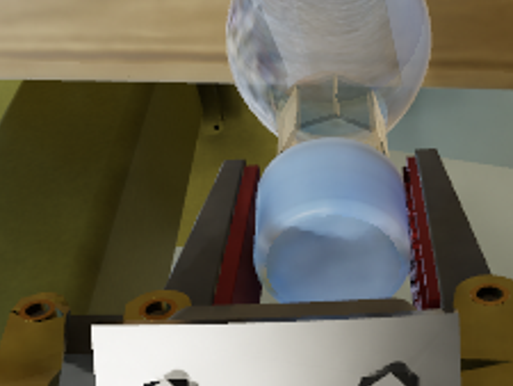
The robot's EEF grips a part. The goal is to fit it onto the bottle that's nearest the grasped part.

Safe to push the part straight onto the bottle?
Not yet. Move the part 0.7 mm right and 5.2 mm away from the camera. Then push it straight on.
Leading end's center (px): (331, 196)
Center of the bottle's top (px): (333, 160)
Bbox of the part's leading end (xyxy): [257, 135, 405, 251]
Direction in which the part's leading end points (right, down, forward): [0.02, -0.54, 0.84]
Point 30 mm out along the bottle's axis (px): (335, 242)
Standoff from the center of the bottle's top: 20.8 mm
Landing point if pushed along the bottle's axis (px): (330, 142)
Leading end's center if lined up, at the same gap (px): (334, 215)
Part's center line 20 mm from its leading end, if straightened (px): (332, 257)
